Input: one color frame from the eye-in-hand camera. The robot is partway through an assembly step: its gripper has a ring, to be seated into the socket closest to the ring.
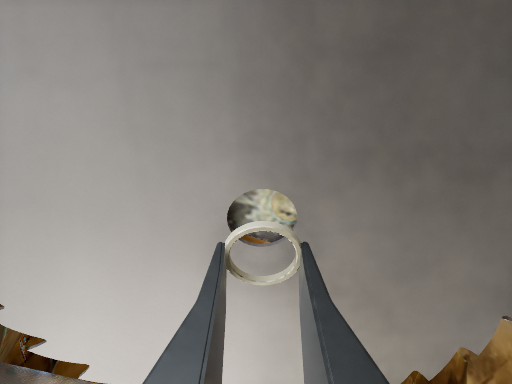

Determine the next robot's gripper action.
It's lined up and straight, so slide it straight in.
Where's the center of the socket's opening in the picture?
[262, 219]
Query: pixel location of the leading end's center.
[262, 251]
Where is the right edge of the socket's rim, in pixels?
[297, 218]
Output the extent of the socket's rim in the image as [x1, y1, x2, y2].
[226, 189, 297, 246]
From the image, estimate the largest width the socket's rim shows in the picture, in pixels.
70 px
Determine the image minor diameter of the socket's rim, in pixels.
57 px
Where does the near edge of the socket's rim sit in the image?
[261, 188]
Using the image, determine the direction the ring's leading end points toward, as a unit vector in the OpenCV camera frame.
[0.00, -0.55, 0.84]
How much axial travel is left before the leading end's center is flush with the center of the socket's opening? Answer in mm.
22 mm
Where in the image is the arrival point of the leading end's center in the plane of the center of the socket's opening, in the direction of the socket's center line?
[261, 219]
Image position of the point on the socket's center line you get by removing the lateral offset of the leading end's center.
[263, 251]
